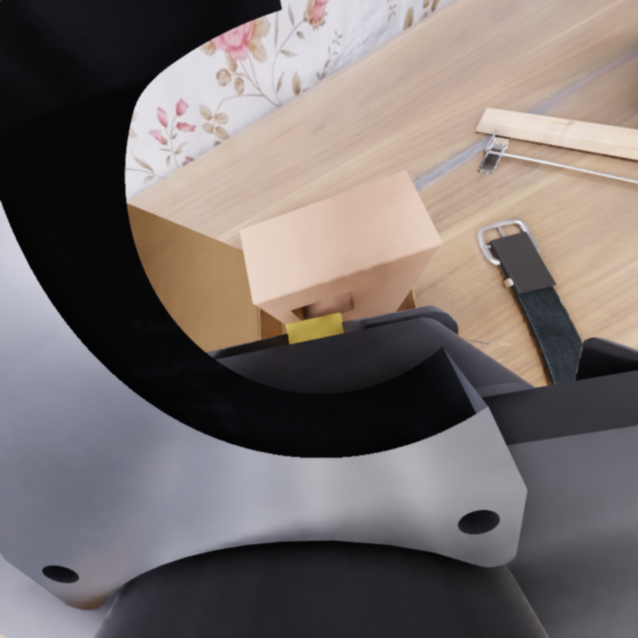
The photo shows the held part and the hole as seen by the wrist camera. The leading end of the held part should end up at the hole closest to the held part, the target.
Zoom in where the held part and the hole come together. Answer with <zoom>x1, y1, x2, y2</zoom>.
<zoom>250, 200, 400, 350</zoom>
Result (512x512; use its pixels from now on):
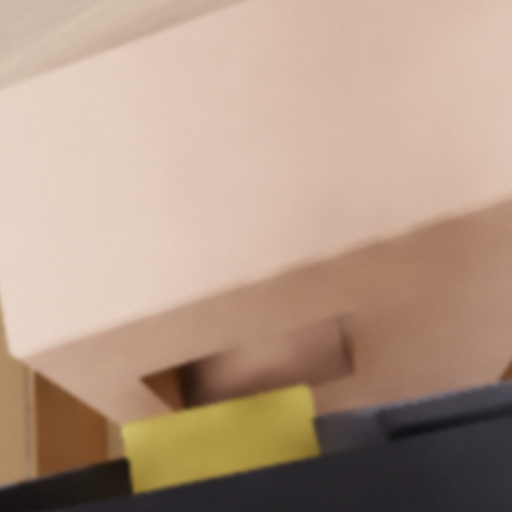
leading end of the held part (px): (225, 419)
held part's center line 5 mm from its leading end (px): (230, 448)
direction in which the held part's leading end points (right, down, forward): [-0.19, -0.96, 0.21]
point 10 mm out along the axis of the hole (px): (274, 432)
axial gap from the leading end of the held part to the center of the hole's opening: 5 mm
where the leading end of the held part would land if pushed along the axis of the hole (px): (218, 395)

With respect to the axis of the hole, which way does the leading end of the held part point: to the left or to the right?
right

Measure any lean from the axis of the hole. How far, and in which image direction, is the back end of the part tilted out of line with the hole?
4.2° to the left

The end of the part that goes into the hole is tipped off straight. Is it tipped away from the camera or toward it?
toward

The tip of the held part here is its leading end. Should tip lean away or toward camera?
away

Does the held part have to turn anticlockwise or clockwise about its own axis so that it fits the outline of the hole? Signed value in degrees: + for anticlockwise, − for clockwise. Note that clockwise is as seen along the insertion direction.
2.6

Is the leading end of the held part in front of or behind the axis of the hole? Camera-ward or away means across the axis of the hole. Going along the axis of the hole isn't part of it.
behind

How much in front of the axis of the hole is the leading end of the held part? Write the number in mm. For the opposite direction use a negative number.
-4

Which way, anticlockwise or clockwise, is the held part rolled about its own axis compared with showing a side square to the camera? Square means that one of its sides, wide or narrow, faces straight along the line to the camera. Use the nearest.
anticlockwise
